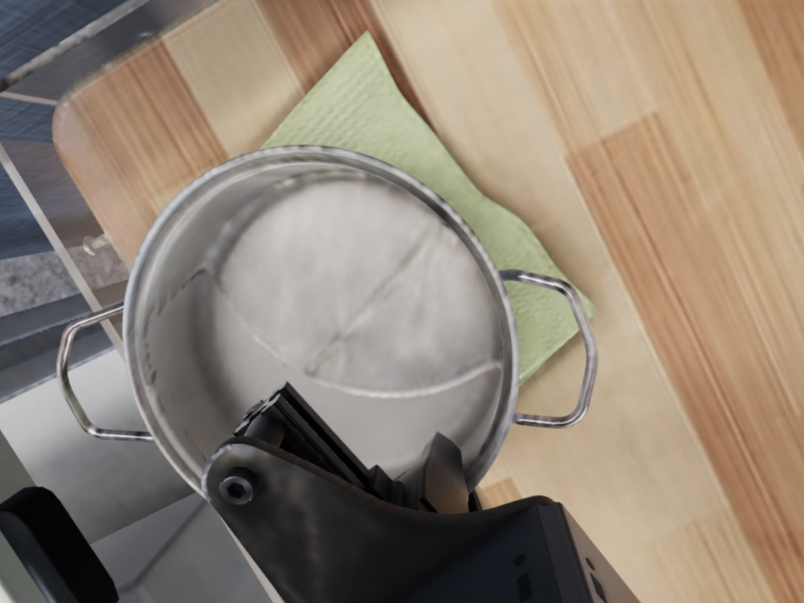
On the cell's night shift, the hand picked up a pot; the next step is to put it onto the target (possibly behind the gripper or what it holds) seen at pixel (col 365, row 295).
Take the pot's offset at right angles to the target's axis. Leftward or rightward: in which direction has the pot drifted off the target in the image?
Leftward

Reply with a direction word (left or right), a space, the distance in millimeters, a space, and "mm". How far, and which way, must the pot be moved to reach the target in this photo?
right 1.1 mm

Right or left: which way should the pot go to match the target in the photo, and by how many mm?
Right, 1.1 mm

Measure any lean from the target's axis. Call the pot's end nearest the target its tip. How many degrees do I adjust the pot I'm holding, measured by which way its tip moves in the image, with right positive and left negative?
-7°

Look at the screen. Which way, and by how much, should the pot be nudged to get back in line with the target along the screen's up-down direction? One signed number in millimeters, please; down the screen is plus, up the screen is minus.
-5.4 mm

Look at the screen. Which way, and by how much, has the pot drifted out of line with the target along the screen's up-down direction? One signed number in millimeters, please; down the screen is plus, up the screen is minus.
+5.4 mm

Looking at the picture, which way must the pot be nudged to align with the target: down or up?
Up
